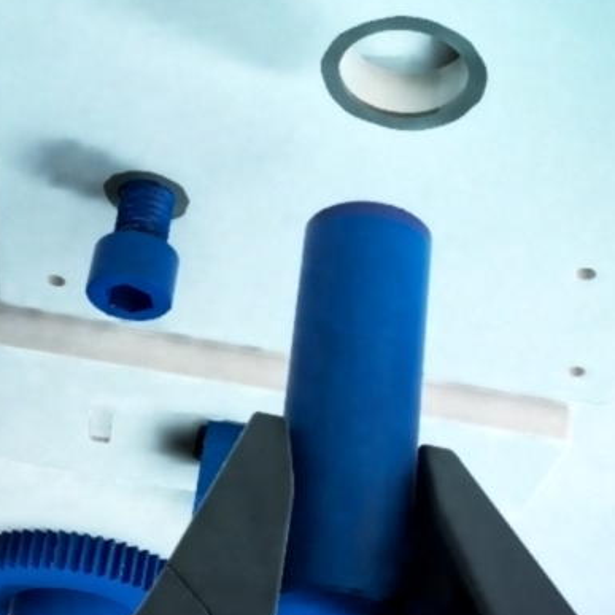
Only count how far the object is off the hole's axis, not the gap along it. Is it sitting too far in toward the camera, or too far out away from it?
Too far out away from it
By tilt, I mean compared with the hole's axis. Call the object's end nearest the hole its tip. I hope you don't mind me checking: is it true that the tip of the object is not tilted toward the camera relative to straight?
No
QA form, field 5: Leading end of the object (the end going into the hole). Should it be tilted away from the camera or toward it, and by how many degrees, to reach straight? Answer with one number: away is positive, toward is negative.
3°
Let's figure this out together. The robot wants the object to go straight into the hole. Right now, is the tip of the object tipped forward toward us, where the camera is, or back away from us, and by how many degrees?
Forward toward us, 3 degrees.
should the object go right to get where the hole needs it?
yes
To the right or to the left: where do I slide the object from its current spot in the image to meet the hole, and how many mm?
To the right, 2.4 mm
